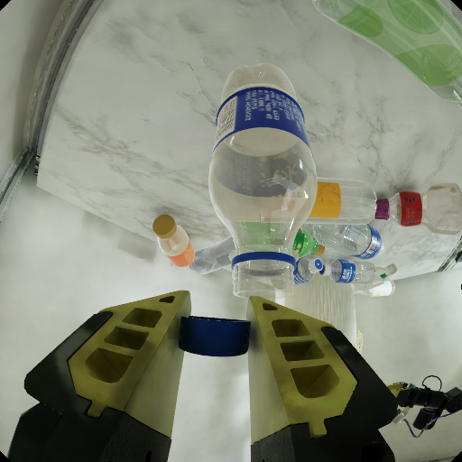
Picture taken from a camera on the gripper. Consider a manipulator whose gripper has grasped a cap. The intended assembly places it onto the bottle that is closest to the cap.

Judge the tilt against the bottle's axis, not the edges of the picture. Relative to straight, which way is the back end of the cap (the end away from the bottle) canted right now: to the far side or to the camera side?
Far side

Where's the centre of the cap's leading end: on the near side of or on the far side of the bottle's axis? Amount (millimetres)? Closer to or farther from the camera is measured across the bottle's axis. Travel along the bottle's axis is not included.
Hard to tell from this view: probably between 10.0 mm to the near side and 0.0 mm. I'd look again from closer, or from another side.

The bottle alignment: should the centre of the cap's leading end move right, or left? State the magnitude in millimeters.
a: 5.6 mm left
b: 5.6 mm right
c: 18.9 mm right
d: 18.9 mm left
c

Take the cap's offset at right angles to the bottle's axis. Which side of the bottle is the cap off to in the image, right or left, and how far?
Left, 18.9 mm
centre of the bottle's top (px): [263, 295]
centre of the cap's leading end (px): [214, 318]
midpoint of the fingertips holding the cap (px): [216, 303]
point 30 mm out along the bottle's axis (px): [259, 367]
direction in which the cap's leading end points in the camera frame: [0.07, -0.93, 0.36]
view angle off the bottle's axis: 81°
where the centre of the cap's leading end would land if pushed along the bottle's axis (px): [217, 291]
